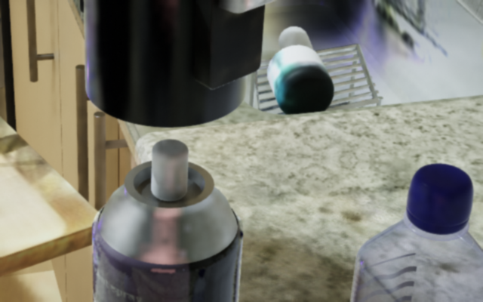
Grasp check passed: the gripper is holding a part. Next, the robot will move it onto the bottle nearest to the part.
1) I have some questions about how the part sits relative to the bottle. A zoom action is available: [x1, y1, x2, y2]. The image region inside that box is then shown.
[40, 0, 290, 250]
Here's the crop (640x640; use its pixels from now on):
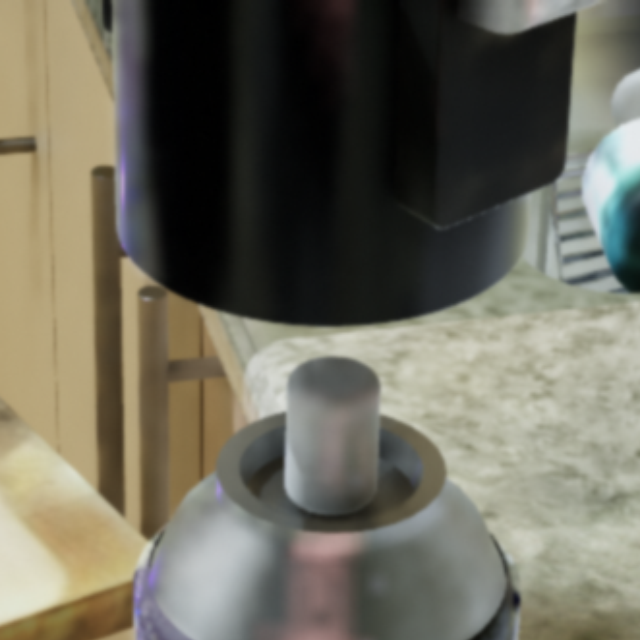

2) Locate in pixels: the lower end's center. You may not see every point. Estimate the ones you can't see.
[323, 221]

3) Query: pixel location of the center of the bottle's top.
[333, 375]

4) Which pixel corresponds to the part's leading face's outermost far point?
[326, 127]

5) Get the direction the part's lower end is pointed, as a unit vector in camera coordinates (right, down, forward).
[-0.05, 0.85, 0.53]

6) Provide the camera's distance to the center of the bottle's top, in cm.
37.4 cm

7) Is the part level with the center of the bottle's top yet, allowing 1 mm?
No

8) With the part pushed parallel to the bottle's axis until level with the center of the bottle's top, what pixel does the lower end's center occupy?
[320, 356]

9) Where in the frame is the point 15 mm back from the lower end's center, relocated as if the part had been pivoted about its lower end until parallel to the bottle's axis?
[326, 114]

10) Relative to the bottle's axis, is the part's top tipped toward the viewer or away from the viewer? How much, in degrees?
1° toward

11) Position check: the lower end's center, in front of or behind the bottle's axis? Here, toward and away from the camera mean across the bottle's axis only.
Behind

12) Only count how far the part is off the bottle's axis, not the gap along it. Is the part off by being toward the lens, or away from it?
Away from the lens, 4.8 mm.

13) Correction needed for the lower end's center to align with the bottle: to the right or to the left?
Right

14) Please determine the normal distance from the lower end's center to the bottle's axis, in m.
0.0051
